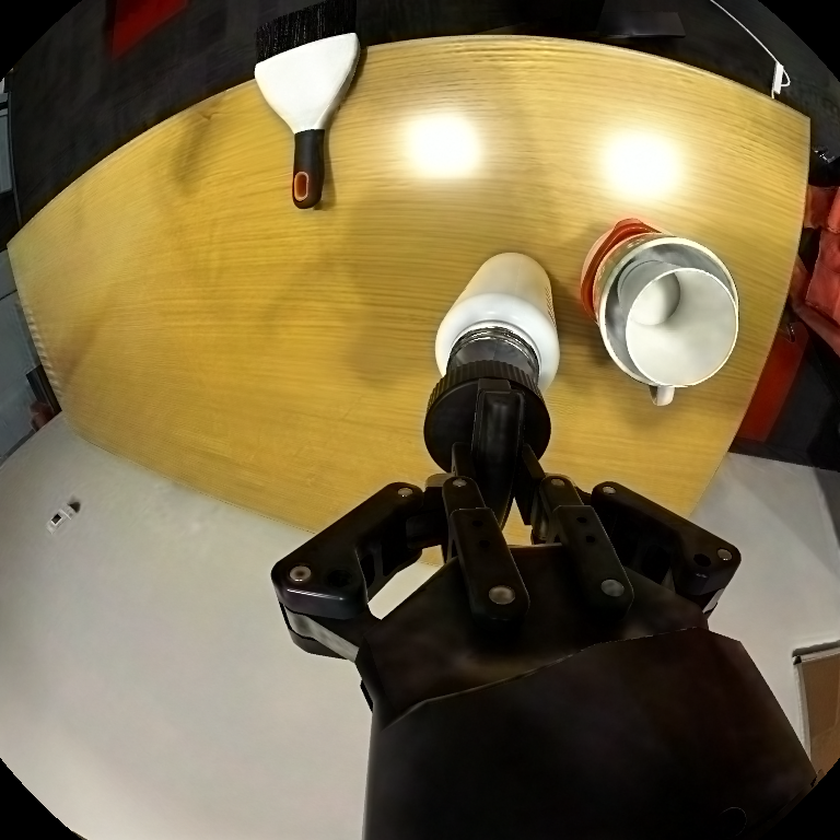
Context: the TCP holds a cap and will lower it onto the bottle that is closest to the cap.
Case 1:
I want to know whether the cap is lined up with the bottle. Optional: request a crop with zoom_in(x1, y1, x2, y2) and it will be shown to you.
zoom_in(340, 280, 610, 550)
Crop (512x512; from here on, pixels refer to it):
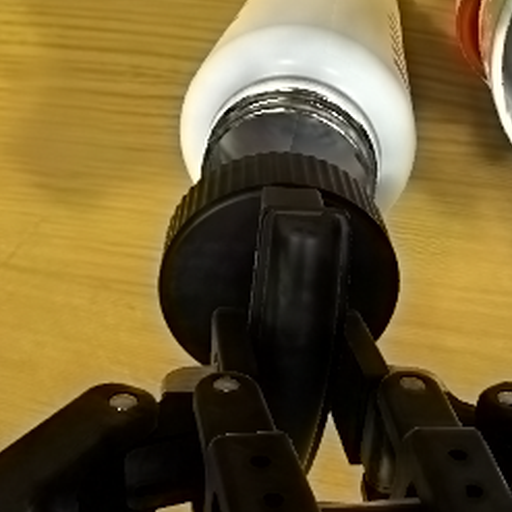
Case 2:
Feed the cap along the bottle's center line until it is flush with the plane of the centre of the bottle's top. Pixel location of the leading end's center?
(288, 207)
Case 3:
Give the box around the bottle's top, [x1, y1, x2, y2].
[199, 107, 371, 262]
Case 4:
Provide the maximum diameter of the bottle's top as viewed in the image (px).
176
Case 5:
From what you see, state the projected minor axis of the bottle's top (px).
152
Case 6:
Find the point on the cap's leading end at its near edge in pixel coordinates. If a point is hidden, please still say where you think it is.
(301, 151)
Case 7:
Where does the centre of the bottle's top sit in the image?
(285, 189)
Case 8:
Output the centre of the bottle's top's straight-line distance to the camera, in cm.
23.5 cm
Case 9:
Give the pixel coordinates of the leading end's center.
(276, 253)
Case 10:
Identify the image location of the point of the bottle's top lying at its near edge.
(305, 109)
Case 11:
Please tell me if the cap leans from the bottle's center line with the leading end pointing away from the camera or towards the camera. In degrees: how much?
4 degrees away
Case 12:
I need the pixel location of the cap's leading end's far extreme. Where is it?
(253, 340)
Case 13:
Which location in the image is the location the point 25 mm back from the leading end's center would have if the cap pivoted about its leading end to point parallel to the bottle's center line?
(263, 302)
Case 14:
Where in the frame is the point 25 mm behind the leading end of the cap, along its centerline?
(280, 301)
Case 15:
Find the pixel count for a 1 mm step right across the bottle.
3.0
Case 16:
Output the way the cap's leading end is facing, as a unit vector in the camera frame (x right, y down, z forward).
[0.10, -0.54, 0.84]
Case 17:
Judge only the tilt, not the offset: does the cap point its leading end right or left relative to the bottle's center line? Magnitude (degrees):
10 degrees left
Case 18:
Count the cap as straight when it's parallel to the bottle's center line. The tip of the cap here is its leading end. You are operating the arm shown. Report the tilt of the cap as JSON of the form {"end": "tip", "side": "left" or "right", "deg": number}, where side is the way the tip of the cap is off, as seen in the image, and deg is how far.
{"end": "tip", "side": "left", "deg": 10}
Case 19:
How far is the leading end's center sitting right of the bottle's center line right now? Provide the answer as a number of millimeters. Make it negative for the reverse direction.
2
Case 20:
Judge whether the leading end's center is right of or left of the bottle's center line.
right
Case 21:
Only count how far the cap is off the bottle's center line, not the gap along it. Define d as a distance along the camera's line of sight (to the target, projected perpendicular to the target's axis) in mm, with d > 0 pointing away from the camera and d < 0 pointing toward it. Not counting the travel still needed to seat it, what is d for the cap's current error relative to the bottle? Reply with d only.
6
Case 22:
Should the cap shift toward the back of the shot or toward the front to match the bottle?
Toward the front
